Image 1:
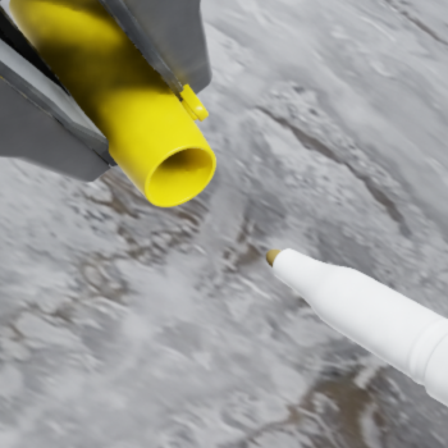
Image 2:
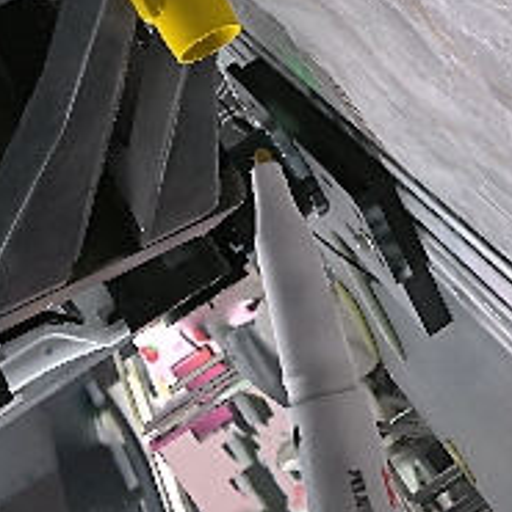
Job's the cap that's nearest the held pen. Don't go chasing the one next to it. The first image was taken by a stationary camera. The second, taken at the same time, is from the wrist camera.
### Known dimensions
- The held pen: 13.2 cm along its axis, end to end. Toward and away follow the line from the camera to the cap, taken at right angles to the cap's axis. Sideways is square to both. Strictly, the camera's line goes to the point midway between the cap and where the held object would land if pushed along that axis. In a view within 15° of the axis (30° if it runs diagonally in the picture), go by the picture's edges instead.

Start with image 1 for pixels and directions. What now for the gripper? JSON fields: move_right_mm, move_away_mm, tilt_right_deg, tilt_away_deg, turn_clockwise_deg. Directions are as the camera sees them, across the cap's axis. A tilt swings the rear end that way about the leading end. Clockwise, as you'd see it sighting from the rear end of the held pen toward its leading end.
{"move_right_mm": -3.2, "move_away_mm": -1.7, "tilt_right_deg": -18, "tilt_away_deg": 1, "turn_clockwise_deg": 0}
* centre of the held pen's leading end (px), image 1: (267, 253)
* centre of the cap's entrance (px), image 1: (180, 176)
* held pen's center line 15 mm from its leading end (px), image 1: (350, 302)
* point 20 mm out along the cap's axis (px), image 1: (252, 273)
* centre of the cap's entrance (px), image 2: (210, 43)
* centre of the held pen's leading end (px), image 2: (260, 148)
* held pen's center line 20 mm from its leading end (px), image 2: (298, 294)
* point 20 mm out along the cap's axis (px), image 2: (278, 161)
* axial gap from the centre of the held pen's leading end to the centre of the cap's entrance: 17.6 mm
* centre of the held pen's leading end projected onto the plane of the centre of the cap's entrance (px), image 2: (199, 42)
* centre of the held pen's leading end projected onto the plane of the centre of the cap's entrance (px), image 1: (204, 168)
